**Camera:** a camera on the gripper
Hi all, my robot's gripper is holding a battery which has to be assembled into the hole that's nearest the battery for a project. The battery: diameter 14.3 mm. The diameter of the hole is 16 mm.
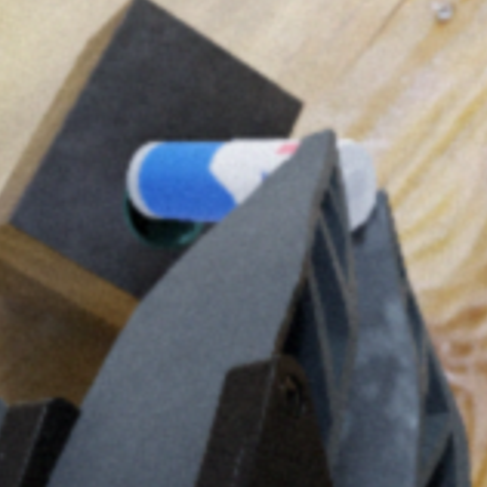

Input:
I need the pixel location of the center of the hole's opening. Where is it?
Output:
(164, 207)
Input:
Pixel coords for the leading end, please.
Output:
(154, 179)
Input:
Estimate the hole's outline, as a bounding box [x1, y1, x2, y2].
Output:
[127, 168, 201, 246]
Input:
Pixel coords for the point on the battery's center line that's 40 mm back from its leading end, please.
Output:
(308, 184)
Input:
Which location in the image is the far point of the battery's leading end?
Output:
(180, 166)
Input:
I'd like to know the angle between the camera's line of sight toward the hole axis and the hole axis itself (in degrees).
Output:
24 degrees
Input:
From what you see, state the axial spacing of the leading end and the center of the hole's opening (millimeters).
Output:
6 mm
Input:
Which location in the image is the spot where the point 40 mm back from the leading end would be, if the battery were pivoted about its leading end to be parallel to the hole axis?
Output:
(248, 135)
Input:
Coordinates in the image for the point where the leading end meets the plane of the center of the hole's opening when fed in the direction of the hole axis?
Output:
(142, 185)
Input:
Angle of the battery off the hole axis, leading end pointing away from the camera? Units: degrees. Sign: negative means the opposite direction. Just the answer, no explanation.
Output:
-12
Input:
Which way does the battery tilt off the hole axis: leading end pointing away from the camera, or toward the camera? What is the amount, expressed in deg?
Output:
toward, 12 degrees
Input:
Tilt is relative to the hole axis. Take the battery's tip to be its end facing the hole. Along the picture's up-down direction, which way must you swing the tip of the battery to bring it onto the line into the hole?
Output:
Downward
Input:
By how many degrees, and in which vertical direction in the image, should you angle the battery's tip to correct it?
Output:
16° down
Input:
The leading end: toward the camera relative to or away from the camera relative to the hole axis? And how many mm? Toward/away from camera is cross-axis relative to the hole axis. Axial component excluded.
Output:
toward, 3 mm
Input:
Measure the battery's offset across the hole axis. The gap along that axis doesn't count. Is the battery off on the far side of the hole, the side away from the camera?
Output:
No
